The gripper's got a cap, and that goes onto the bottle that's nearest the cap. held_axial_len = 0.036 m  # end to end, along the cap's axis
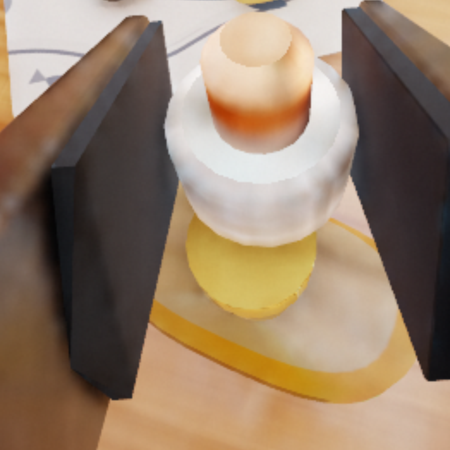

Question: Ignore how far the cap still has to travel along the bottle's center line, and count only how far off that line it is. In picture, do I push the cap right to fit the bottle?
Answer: No

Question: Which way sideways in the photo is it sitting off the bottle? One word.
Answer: right

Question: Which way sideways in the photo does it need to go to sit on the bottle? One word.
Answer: left

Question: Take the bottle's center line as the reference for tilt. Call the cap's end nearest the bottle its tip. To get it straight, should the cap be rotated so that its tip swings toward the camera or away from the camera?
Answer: Away from the camera

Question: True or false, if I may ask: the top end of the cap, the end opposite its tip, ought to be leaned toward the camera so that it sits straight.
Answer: True

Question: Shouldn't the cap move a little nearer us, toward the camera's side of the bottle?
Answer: Yes

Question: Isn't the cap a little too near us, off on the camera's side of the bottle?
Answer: No
